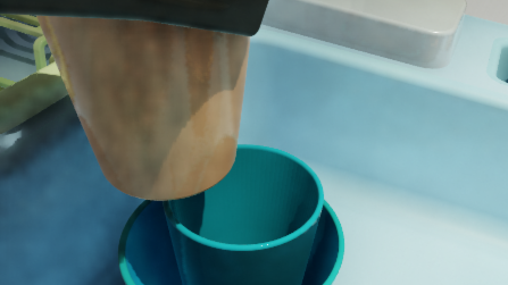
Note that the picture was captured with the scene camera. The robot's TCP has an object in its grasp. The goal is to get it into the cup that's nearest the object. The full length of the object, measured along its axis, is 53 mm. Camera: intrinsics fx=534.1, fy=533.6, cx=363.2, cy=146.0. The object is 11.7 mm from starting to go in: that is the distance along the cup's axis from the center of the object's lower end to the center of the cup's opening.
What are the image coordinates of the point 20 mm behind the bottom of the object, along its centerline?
[161, 87]
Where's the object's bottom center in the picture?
[171, 156]
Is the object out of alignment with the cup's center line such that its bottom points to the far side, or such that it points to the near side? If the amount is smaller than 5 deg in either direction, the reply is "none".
none
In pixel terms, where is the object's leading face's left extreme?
[101, 160]
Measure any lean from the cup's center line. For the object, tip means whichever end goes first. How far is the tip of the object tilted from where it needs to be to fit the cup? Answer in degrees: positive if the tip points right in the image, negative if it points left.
+2°
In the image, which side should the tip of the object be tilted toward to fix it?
Left
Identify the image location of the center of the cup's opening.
[245, 190]
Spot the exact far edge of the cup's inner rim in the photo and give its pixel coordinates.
[241, 146]
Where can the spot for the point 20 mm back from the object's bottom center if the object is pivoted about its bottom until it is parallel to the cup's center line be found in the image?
[165, 84]
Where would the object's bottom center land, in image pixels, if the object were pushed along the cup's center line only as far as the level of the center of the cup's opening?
[173, 193]
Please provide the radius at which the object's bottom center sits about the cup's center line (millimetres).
17.7
